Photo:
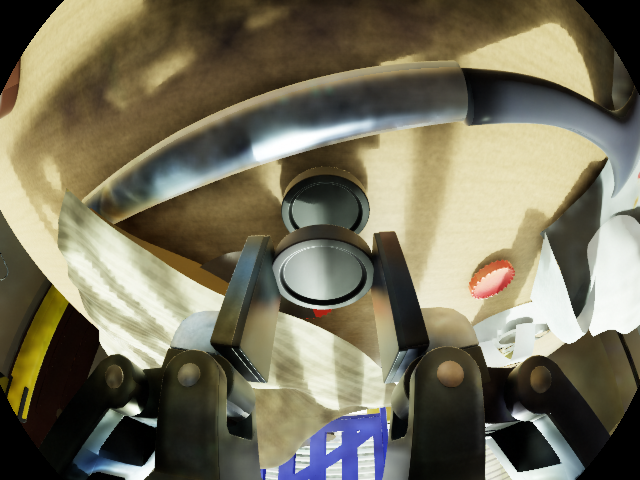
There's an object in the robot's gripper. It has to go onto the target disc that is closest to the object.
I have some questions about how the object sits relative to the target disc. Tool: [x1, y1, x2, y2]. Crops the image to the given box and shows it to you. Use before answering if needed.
[220, 160, 400, 340]
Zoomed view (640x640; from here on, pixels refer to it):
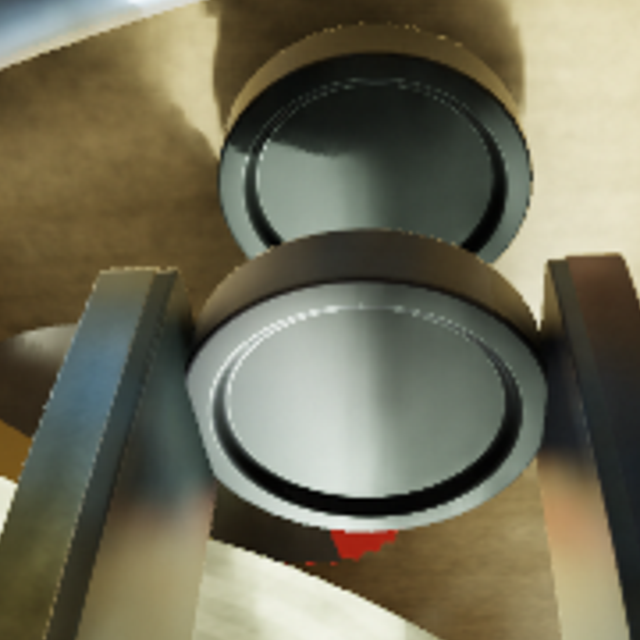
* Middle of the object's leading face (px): (366, 371)
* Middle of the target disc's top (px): (375, 195)
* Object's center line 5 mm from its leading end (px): (366, 412)
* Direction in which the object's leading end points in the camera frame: [0.02, -0.62, 0.78]
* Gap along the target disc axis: 17.5 mm
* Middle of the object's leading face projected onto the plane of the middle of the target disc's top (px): (366, 246)

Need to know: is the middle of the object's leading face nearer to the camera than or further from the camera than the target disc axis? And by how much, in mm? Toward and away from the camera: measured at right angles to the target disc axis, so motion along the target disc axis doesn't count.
6.7 mm further

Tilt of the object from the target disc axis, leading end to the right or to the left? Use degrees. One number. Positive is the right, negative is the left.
1
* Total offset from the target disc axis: 6.8 mm
